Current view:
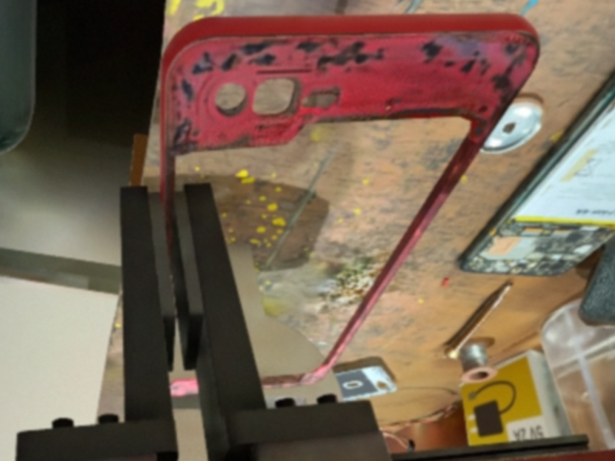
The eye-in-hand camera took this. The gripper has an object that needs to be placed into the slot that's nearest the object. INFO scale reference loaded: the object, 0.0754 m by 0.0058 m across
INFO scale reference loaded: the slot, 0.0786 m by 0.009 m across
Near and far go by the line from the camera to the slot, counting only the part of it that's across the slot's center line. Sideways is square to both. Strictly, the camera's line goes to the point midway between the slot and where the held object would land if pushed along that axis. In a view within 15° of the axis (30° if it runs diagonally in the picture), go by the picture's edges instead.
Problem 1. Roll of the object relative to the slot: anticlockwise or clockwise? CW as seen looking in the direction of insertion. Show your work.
Across its leading end, its midline runs from (169, 392) to (311, 380)
Matched to the slot, that would run from (168, 383) to (313, 389)
So it's rolled about 8° anticlockwise
Answer: Anticlockwise
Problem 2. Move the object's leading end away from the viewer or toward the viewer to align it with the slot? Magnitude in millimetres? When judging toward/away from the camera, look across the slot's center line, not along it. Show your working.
Leading end at (241, 386), slot at (234, 402)
Gap along the axis ≈ 41.8 mm
Pushed straight in, it lands at (230, 416)
Its miss has a component of 14.2 px toward the viewer
Scale that way ≈ 1.73 px/mm
Offset = 14.2 / 1.73 = 8.2 mm
Answer: Away, 8.2 mm
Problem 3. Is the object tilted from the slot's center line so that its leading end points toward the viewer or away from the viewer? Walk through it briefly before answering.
If it were straight, the object would be seen about 24° from end-on
It's seen about 27° from end-on
Its rear end leans 27 - 24 = 3° away from the viewer, so its leading end points toward the viewer
Answer: Toward
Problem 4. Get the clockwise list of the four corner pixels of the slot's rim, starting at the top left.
(162, 392), (306, 397), (307, 413), (161, 408)
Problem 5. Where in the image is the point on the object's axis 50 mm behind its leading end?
(261, 328)
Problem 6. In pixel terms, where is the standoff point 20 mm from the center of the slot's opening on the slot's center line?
(239, 388)
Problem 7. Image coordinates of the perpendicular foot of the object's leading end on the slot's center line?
(246, 370)
